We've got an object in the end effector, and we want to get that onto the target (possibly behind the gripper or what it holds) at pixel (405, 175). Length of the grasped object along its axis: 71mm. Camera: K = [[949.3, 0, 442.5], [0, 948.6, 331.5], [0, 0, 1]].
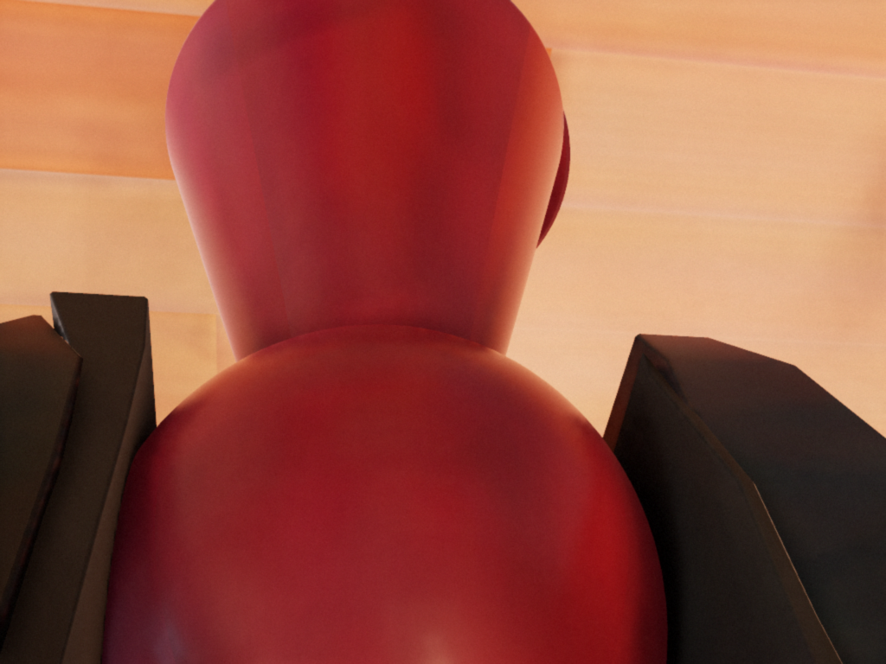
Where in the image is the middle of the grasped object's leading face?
x=367, y=137

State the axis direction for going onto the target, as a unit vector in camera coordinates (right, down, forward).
[-0.09, -0.55, 0.83]

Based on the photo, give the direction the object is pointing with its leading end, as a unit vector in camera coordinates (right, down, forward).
[-0.07, -0.64, 0.77]

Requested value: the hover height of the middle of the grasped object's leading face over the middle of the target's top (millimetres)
15.6 mm

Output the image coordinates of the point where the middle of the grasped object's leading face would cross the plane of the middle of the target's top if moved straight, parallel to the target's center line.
x=364, y=84

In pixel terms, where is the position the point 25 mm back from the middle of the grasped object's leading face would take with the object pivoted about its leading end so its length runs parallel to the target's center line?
x=376, y=260

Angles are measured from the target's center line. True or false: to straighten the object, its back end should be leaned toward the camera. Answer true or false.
true

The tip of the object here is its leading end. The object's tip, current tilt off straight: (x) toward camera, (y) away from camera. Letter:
x

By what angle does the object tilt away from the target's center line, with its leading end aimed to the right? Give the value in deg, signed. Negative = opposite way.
2

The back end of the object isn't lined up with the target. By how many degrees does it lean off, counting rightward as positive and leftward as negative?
-2°

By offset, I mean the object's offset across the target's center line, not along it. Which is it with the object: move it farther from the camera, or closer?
Move it farther from the camera, 11.6 mm.

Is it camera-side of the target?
Yes.
